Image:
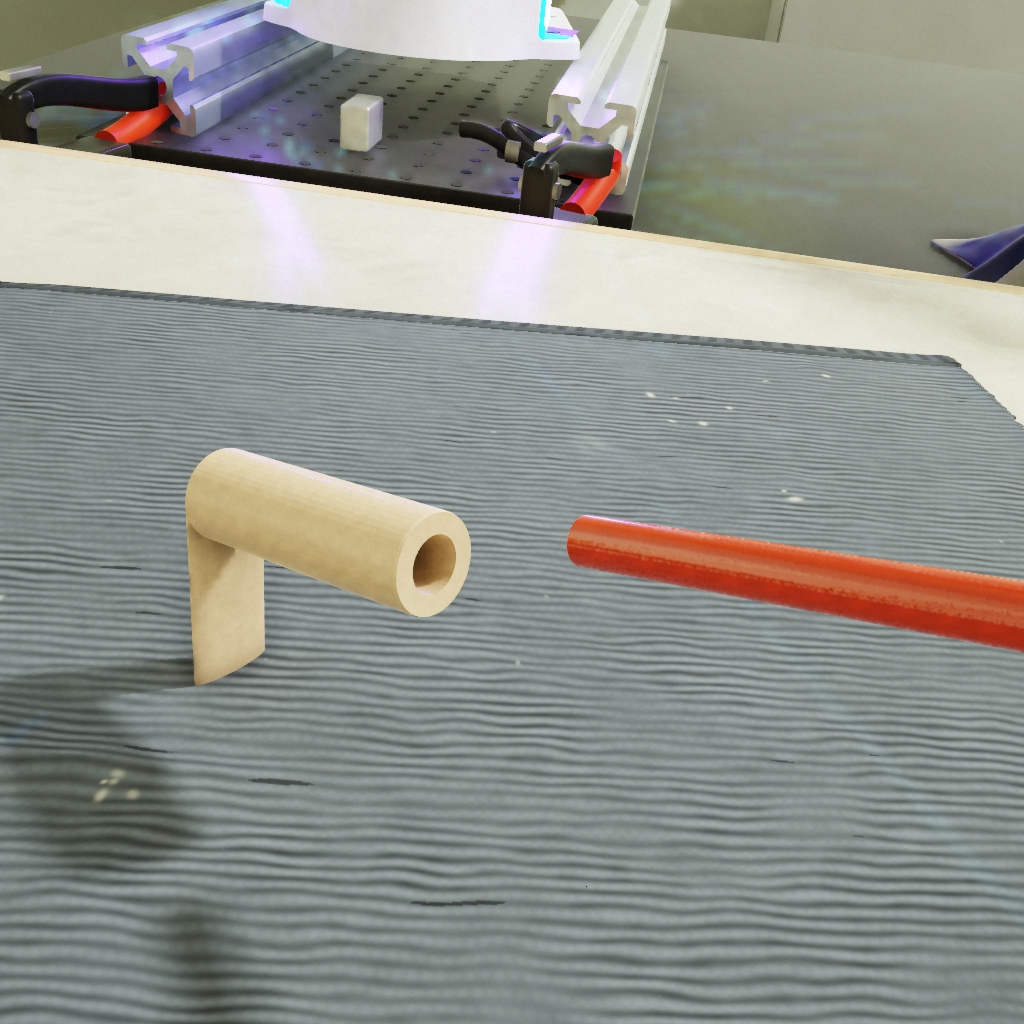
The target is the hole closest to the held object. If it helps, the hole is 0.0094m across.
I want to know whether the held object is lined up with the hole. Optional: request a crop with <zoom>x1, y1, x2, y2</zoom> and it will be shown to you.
<zoom>350, 190, 790, 630</zoom>
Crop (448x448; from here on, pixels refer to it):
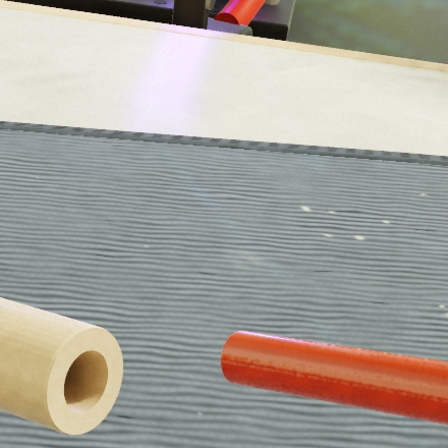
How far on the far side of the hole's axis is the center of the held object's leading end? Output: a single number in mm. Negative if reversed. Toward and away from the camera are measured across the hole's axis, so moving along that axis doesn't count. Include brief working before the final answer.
Leading end at (238, 357), hole at (86, 381)
Gap along the axis ≈ 21.8 mm
Pushed straight in, it lands at (120, 323)
Its miss has a component of 14.7 px away from the camera
Scale that way ≈ 4.33 px/mm
Offset = 14.7 / 4.33 = 3.4 mm
Final answer: 3.4
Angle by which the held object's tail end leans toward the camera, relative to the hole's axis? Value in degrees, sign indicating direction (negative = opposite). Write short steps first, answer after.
If it were straight, the held object would be seen about 57° from end-on
It's seen about 50° from end-on
Its tail end leans 57 - 50 = 7° toward the camera, so its leading end points away from the camera
Final answer: 7
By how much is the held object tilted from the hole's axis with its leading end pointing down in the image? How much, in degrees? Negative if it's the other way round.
5
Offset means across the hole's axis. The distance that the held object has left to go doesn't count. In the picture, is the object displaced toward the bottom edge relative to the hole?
No
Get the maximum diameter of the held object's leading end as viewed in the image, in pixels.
54
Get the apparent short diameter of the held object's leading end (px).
35
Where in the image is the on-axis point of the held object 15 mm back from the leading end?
(325, 372)
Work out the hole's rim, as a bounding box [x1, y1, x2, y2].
[63, 350, 108, 412]
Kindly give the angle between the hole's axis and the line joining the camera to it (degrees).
50
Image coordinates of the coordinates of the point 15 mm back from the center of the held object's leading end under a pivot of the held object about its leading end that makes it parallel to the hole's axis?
(331, 384)
